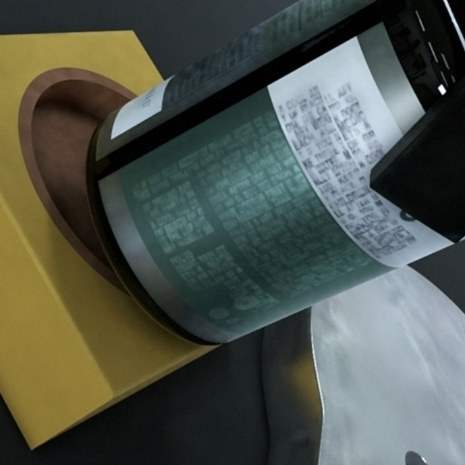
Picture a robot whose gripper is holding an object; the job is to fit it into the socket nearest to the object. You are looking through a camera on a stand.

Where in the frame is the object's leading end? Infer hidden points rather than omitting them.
(160,231)
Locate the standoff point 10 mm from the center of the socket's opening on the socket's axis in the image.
(157,164)
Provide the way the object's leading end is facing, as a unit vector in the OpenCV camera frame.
[-0.77, 0.43, 0.47]
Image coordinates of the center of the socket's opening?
(131,184)
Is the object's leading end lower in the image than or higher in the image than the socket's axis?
lower
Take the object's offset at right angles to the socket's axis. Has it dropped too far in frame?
Yes
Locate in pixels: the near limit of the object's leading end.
(110,273)
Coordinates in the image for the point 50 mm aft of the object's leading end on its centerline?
(329,144)
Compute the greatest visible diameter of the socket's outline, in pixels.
255 px
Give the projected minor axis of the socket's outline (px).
136 px
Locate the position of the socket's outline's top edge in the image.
(55,83)
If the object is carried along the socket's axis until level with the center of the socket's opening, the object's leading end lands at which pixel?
(147,240)
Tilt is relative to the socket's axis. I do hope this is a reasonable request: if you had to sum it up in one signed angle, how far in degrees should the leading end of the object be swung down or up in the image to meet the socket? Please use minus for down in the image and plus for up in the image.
-8°
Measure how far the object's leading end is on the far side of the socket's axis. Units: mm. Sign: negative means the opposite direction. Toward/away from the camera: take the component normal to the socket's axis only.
-10.0
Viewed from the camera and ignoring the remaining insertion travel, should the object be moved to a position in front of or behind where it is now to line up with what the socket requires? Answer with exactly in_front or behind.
behind
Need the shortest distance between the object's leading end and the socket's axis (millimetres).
17.2 mm
